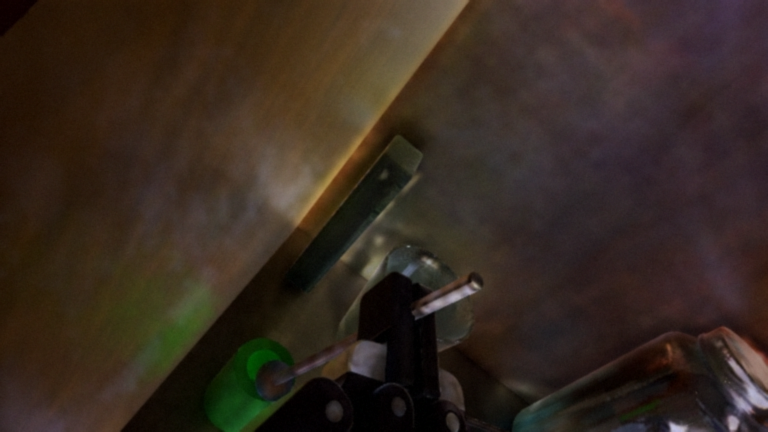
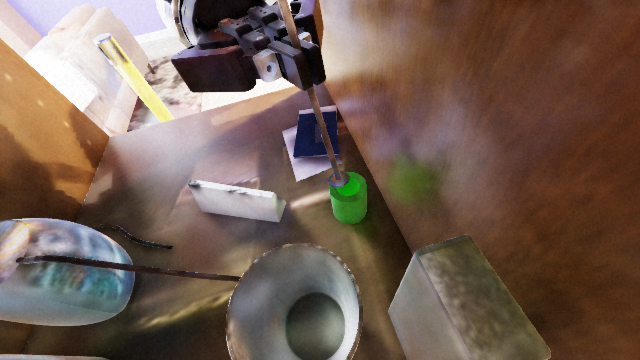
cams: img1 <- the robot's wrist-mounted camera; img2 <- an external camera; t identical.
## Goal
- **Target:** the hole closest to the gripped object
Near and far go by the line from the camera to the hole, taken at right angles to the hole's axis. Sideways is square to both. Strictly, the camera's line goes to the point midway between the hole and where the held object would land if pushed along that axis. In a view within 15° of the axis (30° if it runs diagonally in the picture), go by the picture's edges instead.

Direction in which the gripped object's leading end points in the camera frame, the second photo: [0.27, 0.71, 0.65]
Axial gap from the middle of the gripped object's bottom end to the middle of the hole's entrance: 4 mm
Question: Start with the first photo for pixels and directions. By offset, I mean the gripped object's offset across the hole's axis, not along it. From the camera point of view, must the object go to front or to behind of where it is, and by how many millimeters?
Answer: To behind, 5 mm
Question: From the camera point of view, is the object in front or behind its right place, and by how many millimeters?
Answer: In front, 5 mm
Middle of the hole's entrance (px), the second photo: (347, 186)
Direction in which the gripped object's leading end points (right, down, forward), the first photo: [-0.58, 0.46, 0.68]
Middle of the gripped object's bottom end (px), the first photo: (273, 380)
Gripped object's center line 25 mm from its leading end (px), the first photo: (296, 369)
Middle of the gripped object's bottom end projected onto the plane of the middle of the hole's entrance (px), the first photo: (269, 384)
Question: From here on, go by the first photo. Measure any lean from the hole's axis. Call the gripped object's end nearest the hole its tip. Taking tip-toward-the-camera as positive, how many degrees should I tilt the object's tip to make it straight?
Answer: 11 degrees
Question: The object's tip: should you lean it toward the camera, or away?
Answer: toward
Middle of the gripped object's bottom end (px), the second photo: (339, 180)
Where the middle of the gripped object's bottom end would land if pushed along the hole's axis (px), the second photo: (339, 182)
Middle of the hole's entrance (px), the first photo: (266, 368)
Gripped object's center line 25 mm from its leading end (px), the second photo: (332, 157)
